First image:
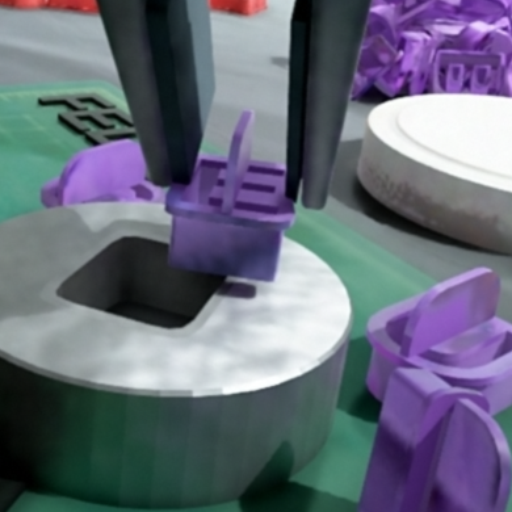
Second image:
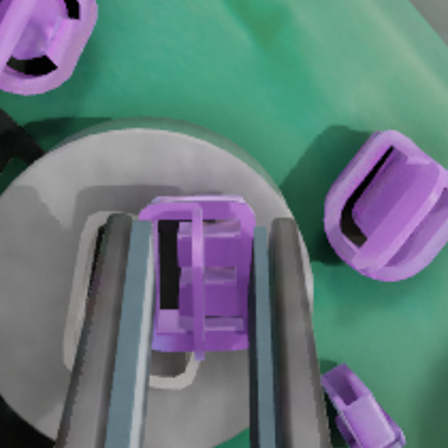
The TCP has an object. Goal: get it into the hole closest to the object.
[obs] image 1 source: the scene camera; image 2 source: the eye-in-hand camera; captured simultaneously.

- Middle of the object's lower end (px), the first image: (230, 245)
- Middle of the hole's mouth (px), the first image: (150, 278)
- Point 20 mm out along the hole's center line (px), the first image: (159, 167)
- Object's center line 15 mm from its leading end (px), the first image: (238, 165)
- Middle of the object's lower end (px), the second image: (200, 256)
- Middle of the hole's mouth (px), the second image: (140, 301)
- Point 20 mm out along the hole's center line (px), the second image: (130, 345)
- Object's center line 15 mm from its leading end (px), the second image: (198, 285)
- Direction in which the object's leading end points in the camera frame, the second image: [-0.01, -0.13, 0.99]
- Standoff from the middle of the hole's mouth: 3.8 mm
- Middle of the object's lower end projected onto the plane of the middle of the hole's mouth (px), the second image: (200, 250)
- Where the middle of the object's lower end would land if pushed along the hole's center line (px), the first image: (227, 264)

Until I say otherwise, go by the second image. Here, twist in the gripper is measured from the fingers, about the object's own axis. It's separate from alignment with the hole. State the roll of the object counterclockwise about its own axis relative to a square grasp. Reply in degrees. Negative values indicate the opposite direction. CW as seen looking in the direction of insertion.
3

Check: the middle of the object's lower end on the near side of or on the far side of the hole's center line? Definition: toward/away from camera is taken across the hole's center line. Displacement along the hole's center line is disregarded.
Near side

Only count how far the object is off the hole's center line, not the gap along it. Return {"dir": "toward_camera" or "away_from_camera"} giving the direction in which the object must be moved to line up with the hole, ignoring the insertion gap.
{"dir": "away_from_camera"}

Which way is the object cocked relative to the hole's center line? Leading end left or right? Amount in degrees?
1° right

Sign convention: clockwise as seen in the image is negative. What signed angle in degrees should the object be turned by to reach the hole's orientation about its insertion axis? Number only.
-11
